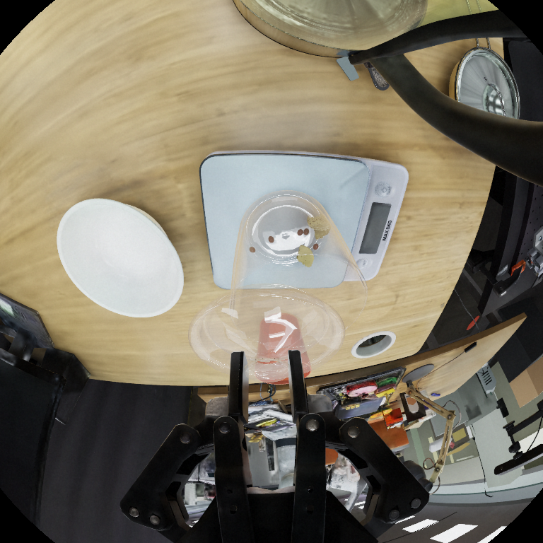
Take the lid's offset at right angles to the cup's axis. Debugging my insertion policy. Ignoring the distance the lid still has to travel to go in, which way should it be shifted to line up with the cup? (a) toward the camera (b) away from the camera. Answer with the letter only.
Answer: a
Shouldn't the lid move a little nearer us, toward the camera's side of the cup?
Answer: Yes
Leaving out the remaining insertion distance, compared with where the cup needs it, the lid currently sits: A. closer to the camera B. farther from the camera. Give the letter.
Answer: B
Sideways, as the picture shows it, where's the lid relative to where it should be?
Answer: Too far left
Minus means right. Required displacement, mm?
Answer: -22 mm
